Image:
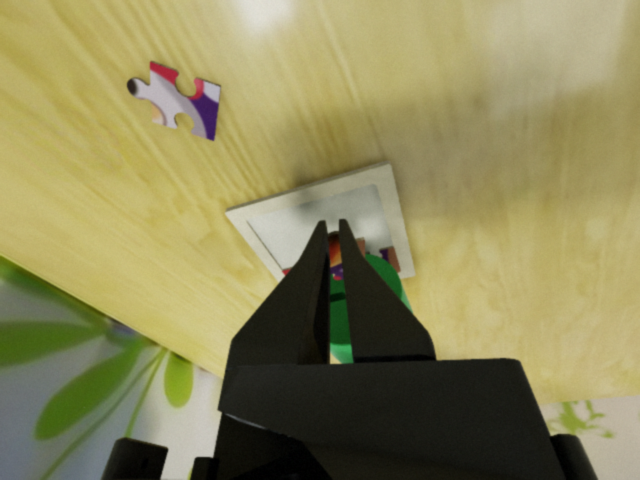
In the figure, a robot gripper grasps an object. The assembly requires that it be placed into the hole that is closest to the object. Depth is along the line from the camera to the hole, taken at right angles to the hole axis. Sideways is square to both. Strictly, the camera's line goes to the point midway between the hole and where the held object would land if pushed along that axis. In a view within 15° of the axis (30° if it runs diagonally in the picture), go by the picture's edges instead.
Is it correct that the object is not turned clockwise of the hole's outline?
Yes

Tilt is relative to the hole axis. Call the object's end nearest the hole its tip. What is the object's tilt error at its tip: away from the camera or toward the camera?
The tip is off by 16° away from the camera.

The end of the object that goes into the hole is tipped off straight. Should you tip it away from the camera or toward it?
toward

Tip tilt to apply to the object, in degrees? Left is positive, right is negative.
-10°

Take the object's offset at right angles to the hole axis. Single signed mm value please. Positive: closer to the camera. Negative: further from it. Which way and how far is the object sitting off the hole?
-4

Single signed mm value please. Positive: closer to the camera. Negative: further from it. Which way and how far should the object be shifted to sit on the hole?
4

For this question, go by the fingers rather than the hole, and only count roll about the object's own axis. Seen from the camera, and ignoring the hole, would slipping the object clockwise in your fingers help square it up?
Yes
